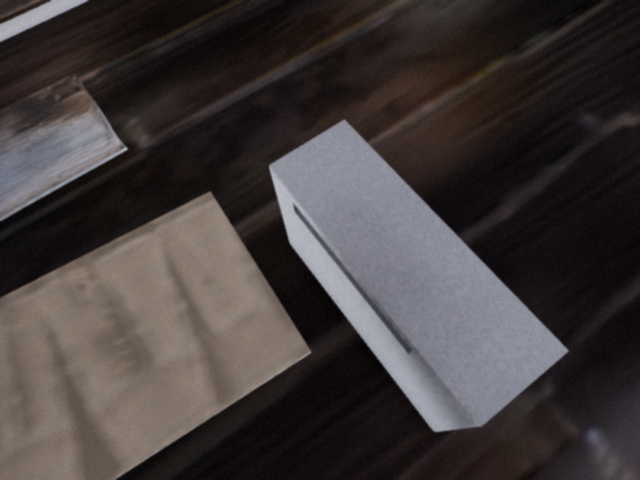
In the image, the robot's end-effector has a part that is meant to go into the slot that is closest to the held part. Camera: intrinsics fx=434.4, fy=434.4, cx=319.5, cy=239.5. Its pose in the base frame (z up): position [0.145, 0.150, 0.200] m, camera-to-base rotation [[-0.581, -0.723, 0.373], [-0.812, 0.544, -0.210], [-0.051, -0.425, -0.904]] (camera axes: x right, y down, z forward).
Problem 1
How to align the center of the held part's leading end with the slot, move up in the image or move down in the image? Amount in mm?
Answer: down, 19.4 mm

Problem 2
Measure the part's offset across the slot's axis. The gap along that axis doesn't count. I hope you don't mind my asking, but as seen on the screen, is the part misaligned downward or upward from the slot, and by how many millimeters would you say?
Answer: Upward, 19.4 mm

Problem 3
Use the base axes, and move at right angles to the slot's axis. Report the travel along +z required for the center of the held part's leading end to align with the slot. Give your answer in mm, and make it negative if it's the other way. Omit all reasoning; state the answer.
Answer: -23.1

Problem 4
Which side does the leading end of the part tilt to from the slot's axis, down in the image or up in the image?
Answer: down

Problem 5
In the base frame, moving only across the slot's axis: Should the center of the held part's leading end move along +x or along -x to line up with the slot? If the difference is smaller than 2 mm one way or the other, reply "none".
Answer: -x

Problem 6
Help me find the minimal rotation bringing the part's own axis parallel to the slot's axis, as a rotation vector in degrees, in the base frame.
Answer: [-3, 0, 3]

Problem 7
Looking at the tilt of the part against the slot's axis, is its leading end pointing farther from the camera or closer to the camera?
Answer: farther

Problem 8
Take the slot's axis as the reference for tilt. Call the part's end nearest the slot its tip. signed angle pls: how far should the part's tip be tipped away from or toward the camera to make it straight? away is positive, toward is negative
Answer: -1.7°

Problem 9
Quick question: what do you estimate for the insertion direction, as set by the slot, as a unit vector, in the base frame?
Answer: [0.00, -1.00, 0.00]

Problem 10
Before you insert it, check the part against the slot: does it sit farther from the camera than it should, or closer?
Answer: Closer

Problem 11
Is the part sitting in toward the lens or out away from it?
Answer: in

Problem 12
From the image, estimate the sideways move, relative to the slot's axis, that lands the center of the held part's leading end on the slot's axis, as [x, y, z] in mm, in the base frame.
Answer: [-12.2, 0.0, -23.1]
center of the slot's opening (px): (347, 273)
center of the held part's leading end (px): (256, 265)
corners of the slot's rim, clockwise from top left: (292, 201), (411, 349), (408, 354), (294, 211)
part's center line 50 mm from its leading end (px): (102, 353)
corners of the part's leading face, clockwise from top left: (210, 191), (311, 350), (311, 352), (212, 195)
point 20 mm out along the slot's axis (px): (301, 305)
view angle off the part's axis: 85.1°
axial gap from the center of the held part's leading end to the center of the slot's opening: 26.2 mm
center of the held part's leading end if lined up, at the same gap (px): (287, 315)
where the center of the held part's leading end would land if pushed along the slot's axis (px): (324, 220)
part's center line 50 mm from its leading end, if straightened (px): (109, 362)
